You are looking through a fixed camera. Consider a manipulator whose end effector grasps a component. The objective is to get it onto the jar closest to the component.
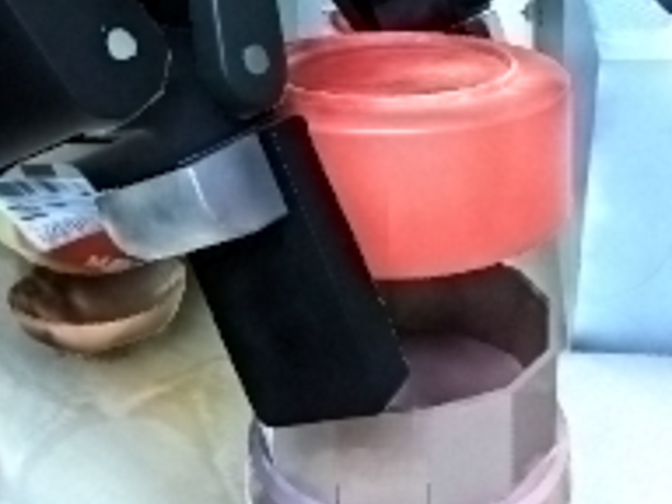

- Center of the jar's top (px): x=406, y=315
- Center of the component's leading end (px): x=390, y=192
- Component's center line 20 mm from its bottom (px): x=389, y=67
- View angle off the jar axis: 59 deg
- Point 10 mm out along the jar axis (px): x=406, y=258
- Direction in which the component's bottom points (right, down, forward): [0.01, 0.98, 0.22]
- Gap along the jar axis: 20.8 mm
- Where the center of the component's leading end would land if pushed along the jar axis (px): x=392, y=312
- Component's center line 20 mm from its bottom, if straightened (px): x=388, y=68
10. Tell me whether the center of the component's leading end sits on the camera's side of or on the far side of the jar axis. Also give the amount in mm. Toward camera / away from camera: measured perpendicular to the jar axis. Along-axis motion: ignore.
Far side, 0.9 mm
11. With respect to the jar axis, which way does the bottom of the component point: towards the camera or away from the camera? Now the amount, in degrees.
Towards, 1 deg
